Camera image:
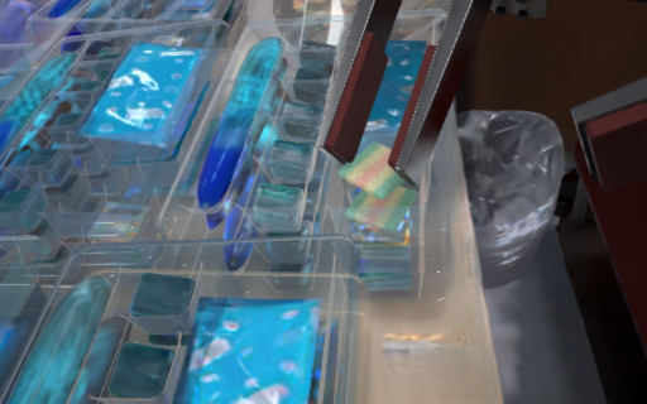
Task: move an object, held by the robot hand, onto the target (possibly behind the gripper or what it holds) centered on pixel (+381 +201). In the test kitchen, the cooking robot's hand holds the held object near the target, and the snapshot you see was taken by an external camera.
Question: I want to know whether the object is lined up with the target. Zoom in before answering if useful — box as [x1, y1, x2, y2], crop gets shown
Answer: [310, 120, 440, 250]
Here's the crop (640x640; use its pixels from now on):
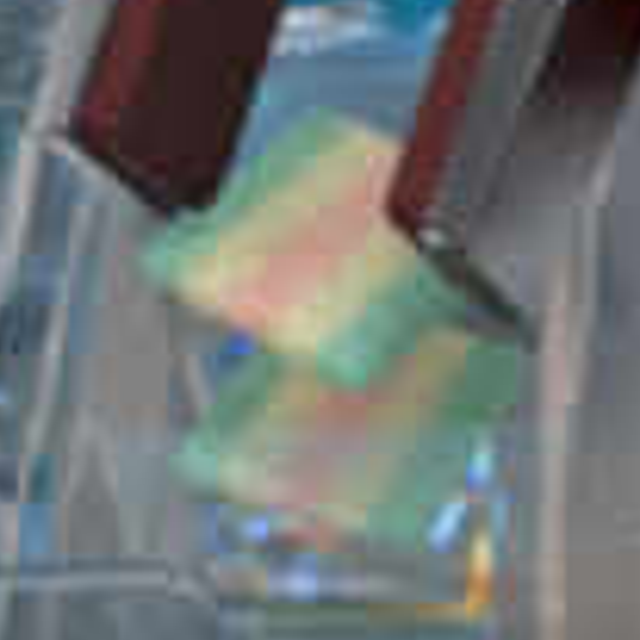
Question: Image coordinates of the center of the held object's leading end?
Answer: (339, 258)
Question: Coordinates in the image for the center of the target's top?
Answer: (352, 401)
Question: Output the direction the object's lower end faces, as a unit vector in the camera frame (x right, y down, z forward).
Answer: [0.08, 0.69, 0.72]
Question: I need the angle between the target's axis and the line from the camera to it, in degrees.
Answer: 46
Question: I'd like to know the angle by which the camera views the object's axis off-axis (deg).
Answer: 47
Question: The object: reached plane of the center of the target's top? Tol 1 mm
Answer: no
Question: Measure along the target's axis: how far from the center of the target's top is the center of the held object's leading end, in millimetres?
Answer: 14.5 mm
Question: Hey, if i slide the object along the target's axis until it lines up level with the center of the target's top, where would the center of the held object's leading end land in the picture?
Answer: (352, 399)
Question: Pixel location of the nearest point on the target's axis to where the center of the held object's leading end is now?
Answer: (338, 261)
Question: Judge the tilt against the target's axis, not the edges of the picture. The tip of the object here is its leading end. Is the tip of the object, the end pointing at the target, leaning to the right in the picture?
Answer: No
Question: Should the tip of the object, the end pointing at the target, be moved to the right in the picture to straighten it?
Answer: Yes
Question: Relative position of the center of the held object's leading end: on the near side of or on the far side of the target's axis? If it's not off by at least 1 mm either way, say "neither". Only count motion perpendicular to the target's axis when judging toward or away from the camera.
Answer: neither
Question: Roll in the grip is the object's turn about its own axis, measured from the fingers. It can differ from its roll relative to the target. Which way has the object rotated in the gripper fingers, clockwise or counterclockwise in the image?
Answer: Clockwise
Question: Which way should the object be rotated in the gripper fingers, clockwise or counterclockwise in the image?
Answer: Counterclockwise
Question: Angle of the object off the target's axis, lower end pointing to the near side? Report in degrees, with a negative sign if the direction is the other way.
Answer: -2
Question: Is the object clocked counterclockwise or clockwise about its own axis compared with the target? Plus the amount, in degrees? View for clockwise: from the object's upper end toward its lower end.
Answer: 13° clockwise
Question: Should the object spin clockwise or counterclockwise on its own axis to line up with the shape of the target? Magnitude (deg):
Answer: 13° counterclockwise
